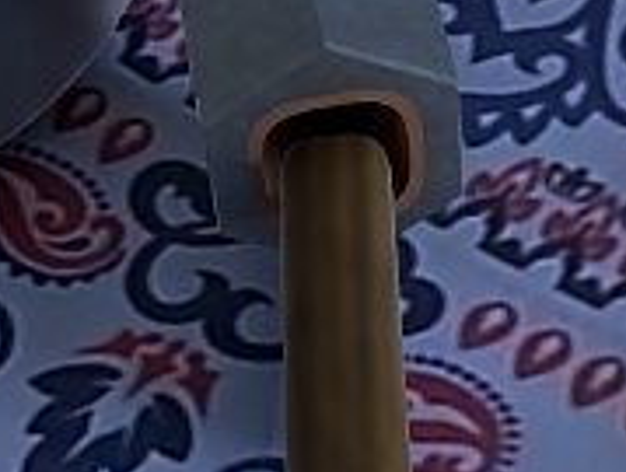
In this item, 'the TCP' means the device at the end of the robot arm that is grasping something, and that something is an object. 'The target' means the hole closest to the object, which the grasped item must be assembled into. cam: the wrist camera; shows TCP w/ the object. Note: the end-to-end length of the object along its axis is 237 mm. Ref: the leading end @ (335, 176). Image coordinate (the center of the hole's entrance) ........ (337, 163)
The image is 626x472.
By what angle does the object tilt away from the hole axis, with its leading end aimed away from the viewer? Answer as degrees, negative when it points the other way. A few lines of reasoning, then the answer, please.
If it were straight, the object would be seen about 44° from end-on
It's seen about 34° from end-on
Its back end leans 44 - 34 = 10° toward the viewer, so its leading end points away from the viewer
So: 10
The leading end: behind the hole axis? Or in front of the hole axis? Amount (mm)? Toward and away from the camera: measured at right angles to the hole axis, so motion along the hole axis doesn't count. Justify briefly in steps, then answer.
Leading end at (335, 176), hole at (337, 163)
Gap along the axis ≈ 0.6 mm
Pushed straight in, it lands at (334, 169)
Its miss has a component of 6.0 px away from the viewer
Scale that way ≈ 11.64 px/mm
Offset = 6.0 / 11.64 = 0.5 mm
So: Behind, 0.5 mm
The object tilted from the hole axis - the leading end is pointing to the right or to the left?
Right
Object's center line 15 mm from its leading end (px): (342, 319)
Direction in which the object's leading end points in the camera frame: [-0.03, -0.75, 0.66]
